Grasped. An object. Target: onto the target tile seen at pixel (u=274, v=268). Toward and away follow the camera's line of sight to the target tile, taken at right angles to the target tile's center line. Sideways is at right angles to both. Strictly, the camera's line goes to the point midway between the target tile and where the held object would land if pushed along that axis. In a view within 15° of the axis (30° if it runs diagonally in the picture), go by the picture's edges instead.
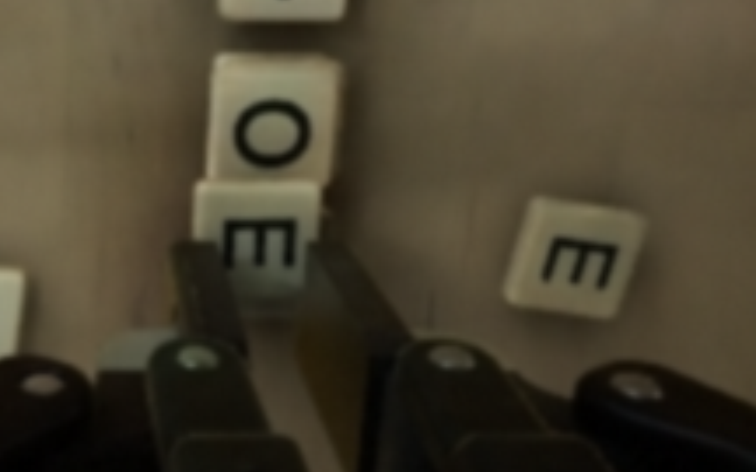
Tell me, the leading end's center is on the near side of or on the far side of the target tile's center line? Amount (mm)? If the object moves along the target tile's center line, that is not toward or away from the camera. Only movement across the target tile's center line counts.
Near side, 9.3 mm
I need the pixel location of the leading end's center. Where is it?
[252, 234]
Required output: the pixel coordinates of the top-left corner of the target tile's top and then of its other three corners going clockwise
[219, 213], [337, 214], [327, 321], [213, 320]
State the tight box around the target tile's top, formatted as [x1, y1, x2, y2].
[213, 213, 337, 321]
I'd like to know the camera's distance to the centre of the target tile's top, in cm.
18.1 cm
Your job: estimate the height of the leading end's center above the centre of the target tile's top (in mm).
5.4 mm
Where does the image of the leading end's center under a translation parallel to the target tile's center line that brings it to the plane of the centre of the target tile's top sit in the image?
[247, 222]
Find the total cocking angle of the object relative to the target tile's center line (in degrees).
2°
